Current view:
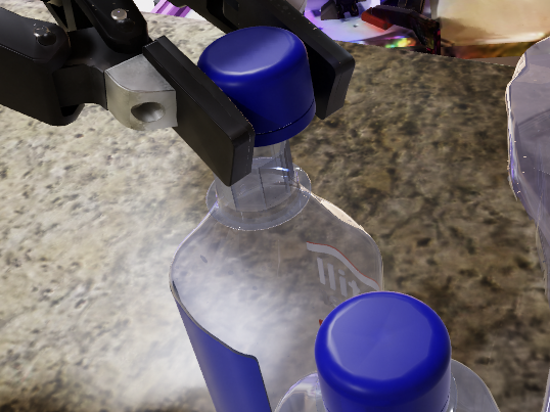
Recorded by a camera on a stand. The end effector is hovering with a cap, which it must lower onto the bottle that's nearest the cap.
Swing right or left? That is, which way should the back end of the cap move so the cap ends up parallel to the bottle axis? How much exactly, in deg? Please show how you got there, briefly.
Lower end at (263, 115)
20 mm back along its center line: (249, 51)
If it were straight, that would be at (251, 51)
The difference has a component of 2.0 px left
At about 3.89 px/mm, that's 2.0 / 3.89 = 0.5 mm
Its back end leans asin(0.5 / 20) = 1° that way, so its lower end points right
So: Right, 1°
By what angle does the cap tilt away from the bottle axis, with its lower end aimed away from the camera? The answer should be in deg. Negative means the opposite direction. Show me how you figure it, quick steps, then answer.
If it were straight, the cap would be seen about 55° from end-on
It's seen about 56° from end-on
Its back end leans 56 - 55 = 1° farther from the camera, so its lower end points closer to the camera
So: -1
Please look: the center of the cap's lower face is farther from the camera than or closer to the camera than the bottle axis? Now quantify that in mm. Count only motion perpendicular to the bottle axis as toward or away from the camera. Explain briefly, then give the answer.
Lower end at (263, 115), bottle at (247, 143)
Gap along the axis ≈ 11.4 mm
Pushed straight on, it lands at (270, 147)
Its miss has a component of 7.9 px closer to the camera
Scale that way ≈ 2.1 px/mm
Offset = 7.9 / 2.1 = 3.8 mm
So: Closer, 3.8 mm
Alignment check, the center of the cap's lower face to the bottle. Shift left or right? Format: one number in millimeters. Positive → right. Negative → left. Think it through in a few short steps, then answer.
Lower end at (263, 115), bottle at (247, 143)
Gap along the axis ≈ 11.4 mm
Pushed straight on, it lands at (270, 147)
Its miss has a component of 20.9 px right
Scale that way ≈ 3.46 px/mm
Offset = 20.9 / 3.46 = 6.0 mm
So: -6.0
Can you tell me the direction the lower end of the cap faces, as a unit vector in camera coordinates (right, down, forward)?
[0.15, 0.71, 0.68]
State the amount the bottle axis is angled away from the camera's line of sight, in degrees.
53°
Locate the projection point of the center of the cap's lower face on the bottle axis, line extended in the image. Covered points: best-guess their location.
(240, 111)
